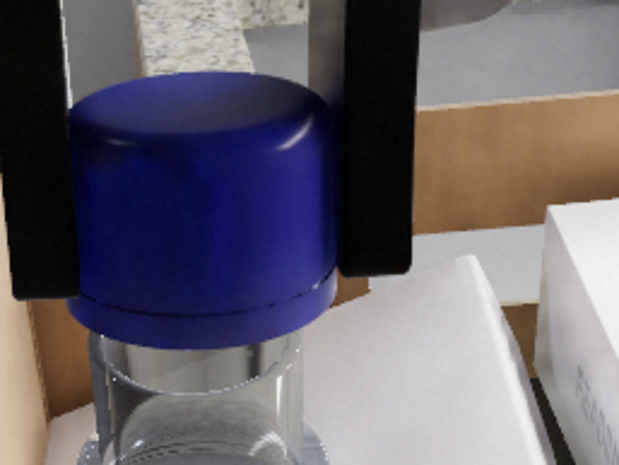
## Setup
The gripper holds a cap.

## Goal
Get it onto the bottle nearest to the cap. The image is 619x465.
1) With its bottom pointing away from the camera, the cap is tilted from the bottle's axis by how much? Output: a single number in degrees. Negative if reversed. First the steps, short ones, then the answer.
If it were straight, the cap would be seen about 56° from end-on
It's seen about 66° from end-on
Its back end leans 66 - 56 = 10° farther from the camera, so its bottom points closer to the camera
Final answer: -10

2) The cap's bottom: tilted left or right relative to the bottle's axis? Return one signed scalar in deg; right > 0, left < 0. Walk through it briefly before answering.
Bottom at (198, 291)
20 mm back along its center line: (192, 121)
If it were straight, that would be at (191, 133)
The difference has a component of 2.1 px right
At about 9.51 px/mm, that's 2.1 / 9.51 = 0.2 mm
Its back end leans asin(0.2 / 20) = 1° that way, so its bottom points left
Final answer: -1

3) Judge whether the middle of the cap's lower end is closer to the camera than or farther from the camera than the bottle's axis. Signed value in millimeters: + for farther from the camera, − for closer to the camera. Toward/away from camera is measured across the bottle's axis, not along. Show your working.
Bottom at (198, 291), bottle at (194, 335)
Gap along the axis ≈ 7.3 mm
Pushed straight on, it lands at (201, 343)
Its miss has a component of 7.7 px closer to the camera
Scale that way ≈ 4.98 px/mm
Offset = 7.7 / 4.98 = 1.5 mm
Final answer: -1.5
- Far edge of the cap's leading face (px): (195, 240)
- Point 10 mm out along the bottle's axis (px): (190, 264)
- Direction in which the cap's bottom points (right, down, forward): [0.09, 0.90, 0.44]
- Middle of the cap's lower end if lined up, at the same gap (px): (191, 284)
